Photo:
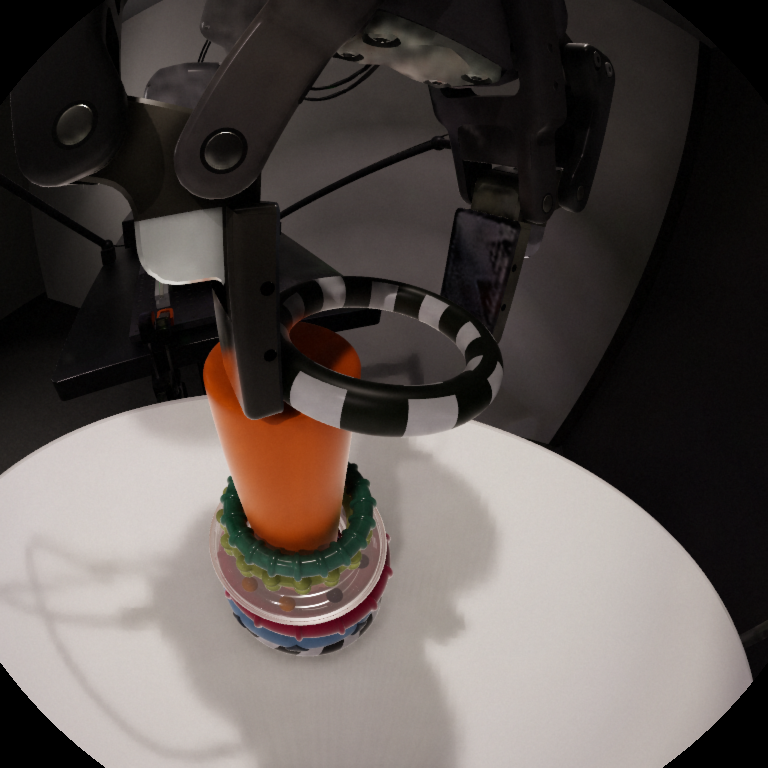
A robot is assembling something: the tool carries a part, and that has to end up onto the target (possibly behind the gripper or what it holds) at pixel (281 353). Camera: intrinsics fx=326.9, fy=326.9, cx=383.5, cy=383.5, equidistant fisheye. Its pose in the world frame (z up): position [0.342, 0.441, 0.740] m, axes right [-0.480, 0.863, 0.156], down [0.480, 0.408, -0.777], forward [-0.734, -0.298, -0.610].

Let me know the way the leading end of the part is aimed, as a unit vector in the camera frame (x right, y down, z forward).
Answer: [-0.17, 0.77, 0.61]
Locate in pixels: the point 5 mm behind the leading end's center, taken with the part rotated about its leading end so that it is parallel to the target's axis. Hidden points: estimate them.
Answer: [380, 334]
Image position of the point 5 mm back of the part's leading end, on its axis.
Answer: [380, 335]
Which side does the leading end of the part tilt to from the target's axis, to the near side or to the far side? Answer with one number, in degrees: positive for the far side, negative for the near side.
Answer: 0
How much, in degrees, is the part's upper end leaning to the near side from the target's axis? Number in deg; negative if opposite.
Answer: 0
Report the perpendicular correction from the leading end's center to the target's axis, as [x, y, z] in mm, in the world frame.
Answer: [13.1, -19.4, 0.0]
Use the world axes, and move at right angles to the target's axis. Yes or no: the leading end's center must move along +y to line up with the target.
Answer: No
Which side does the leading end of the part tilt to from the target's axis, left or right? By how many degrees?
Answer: Left, 1 deg
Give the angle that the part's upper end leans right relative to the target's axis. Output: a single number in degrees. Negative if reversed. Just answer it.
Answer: 1
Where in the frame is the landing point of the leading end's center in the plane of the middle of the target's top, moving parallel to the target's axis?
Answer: [375, 360]
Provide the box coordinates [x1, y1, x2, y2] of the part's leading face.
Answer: [257, 301, 489, 442]
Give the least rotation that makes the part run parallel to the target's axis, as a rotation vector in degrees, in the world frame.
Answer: [1, 0, 0]
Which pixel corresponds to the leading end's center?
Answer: [376, 352]
